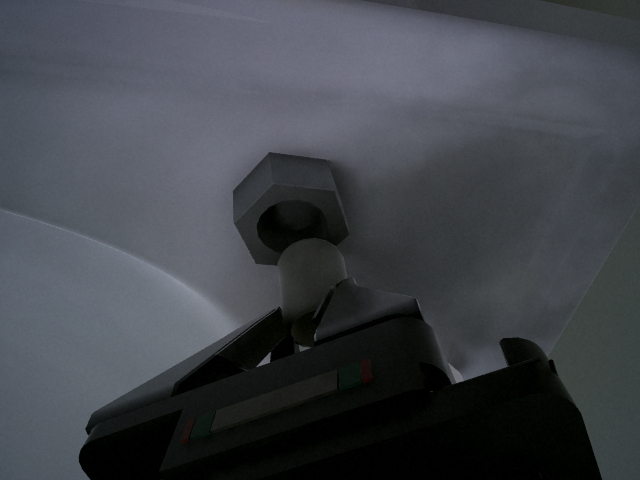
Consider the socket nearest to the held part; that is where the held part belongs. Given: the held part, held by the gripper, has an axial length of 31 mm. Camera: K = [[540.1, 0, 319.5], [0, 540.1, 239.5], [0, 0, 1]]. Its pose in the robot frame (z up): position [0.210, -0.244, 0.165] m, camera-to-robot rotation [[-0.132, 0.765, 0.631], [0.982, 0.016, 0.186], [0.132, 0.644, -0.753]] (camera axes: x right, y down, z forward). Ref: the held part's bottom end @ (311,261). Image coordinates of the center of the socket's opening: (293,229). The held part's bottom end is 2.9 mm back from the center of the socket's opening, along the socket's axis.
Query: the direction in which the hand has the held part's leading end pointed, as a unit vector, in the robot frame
[-0.01, 0.00, -1.00]

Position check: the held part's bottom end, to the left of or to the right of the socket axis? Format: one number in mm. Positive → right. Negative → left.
4.3

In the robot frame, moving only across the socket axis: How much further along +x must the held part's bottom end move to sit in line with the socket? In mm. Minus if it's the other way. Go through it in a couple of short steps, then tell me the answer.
Move right ≈ -4.3 mm, along [-0.23, 0.97, 0.00]
Move to the far side ≈ -13.8 mm, along [0.97, 0.23, 0.00]
x: -4.3 × -0.23 + -13.8 × 0.97 = -12.4 mm
So: -12.4

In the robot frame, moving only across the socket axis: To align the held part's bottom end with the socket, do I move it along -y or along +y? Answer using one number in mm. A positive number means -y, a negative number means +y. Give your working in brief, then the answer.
Move right ≈ -4.3 mm, along [-0.23, 0.97, 0.00]
Move to the far side ≈ -13.8 mm, along [0.97, 0.23, 0.00]
y: -4.3 × 0.97 + -13.8 × 0.23 = -7.3 mm
So: 7.3

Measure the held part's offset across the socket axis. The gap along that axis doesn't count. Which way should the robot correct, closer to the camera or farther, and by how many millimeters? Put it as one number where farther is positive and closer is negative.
-13.8 mm

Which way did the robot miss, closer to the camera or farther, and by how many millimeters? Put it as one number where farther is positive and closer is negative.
+13.8 mm

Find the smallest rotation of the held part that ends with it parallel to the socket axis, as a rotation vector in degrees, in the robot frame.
[0, -1, 0]

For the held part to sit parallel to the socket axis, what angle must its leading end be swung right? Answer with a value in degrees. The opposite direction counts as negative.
0

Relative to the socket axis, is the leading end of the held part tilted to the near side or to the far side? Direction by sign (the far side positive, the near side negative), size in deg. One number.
-1

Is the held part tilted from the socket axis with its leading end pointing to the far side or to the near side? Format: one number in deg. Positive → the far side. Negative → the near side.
-1

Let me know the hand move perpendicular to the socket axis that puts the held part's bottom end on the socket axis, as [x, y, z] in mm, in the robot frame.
[-12.4, -7.4, 0.0]
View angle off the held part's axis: 44 degrees
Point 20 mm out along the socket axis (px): (299,268)
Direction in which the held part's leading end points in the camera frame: [-0.13, -0.65, 0.74]
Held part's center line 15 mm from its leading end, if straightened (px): (316,290)
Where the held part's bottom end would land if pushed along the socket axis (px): (310,255)
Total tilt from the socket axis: 1 degree
